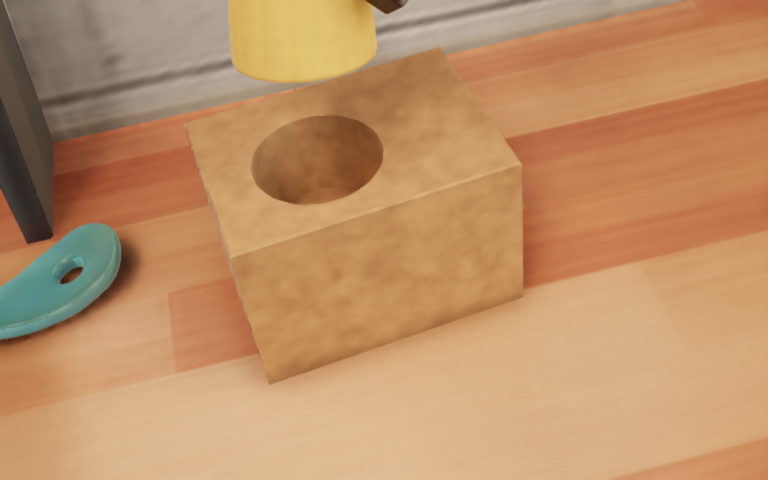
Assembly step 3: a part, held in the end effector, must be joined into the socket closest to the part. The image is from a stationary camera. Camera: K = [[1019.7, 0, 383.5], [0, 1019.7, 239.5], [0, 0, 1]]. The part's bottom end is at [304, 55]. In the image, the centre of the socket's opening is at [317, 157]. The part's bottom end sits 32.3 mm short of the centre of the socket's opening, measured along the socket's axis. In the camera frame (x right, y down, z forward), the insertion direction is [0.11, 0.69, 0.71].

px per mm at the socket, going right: 4.0
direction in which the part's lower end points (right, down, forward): [0.07, 0.85, 0.53]
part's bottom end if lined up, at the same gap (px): [295, 50]
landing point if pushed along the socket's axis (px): [325, 163]
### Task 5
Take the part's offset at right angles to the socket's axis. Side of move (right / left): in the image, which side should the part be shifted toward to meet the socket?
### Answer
Left
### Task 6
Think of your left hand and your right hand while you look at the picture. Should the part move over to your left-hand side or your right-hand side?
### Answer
It should move over to the left-hand side.
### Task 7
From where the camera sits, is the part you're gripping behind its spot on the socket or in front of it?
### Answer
In front
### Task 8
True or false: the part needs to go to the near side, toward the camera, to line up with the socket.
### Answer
False
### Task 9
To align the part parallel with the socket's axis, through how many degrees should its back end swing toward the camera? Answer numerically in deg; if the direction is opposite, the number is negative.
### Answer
13
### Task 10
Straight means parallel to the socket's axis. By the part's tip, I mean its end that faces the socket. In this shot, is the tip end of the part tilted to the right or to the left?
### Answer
It's tilted to the left.
